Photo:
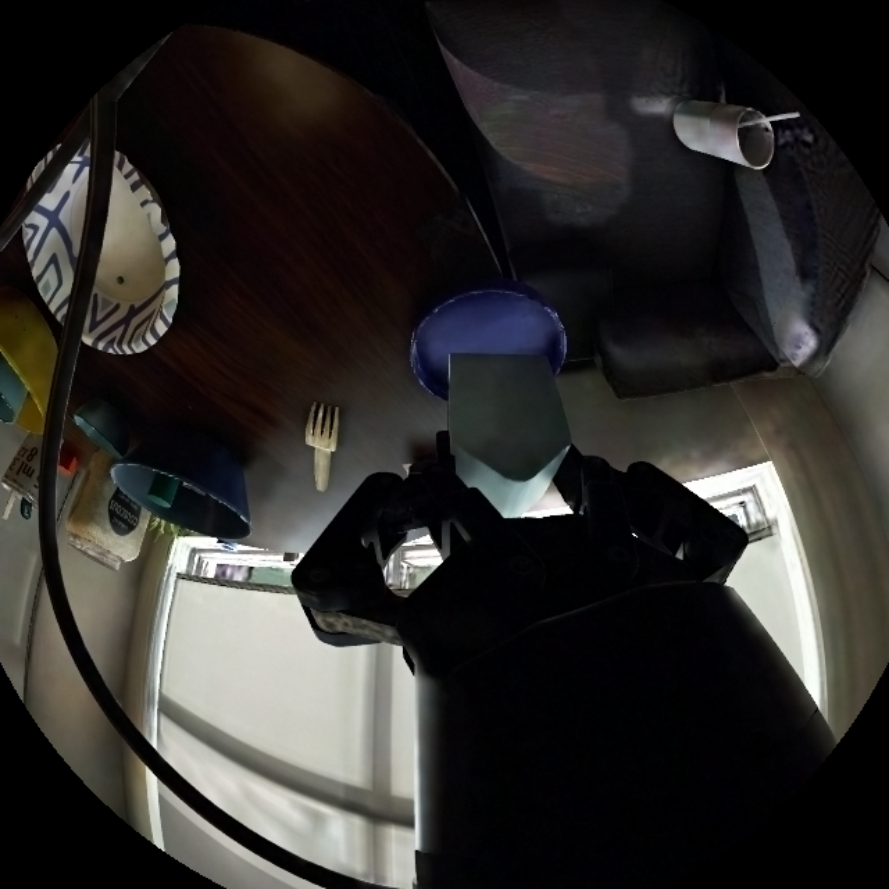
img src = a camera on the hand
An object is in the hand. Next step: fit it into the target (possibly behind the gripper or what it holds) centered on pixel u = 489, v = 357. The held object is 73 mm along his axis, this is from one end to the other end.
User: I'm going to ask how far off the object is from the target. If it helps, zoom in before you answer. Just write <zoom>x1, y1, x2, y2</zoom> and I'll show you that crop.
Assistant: <zoom>250, 220, 610, 580</zoom>
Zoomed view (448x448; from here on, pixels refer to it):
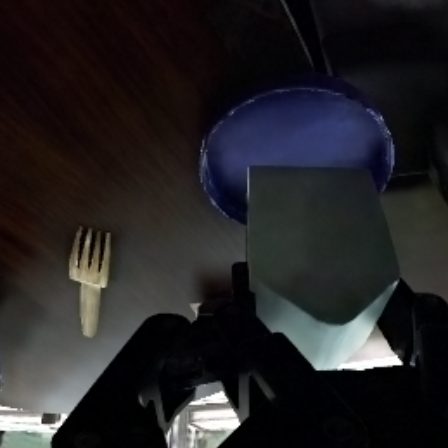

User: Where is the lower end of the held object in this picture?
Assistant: x=303, y=208

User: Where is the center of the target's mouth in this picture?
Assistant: x=298, y=170

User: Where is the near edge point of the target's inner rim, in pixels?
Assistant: x=286, y=88

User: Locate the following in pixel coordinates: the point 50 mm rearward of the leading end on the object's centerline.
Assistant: x=316, y=304

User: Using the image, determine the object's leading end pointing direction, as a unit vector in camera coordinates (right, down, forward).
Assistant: [-0.02, -0.82, 0.57]

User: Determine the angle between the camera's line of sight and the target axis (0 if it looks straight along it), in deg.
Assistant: 41°

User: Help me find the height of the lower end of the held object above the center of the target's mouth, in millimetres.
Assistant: 21.7 mm

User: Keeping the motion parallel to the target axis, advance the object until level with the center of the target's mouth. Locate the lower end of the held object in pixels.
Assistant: x=299, y=176

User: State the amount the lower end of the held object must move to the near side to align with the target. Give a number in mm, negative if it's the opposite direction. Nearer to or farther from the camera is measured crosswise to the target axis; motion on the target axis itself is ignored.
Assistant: 3.9

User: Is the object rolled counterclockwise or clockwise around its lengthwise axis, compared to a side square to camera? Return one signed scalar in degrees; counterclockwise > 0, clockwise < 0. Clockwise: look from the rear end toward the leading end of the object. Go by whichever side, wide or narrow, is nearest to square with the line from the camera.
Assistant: -13

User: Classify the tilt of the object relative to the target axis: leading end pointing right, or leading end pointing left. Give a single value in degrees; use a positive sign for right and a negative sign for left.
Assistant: -1
